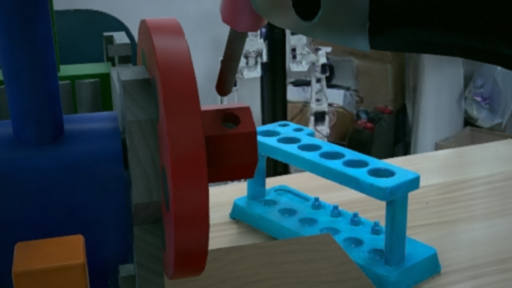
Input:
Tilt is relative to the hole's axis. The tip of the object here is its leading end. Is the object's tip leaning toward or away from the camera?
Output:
It's leaning toward the camera.

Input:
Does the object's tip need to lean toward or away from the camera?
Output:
It needs to lean away from the camera.

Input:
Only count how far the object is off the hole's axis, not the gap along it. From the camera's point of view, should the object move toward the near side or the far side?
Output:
Toward the near side.

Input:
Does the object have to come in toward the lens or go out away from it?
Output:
in

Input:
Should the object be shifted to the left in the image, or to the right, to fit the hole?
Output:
It should be shifted to the right.

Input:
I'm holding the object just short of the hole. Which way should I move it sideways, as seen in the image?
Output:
Right.

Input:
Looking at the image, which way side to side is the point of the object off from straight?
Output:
Left

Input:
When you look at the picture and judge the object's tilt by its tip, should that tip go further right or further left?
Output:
The tip should go further right.

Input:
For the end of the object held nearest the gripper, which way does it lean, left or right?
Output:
right
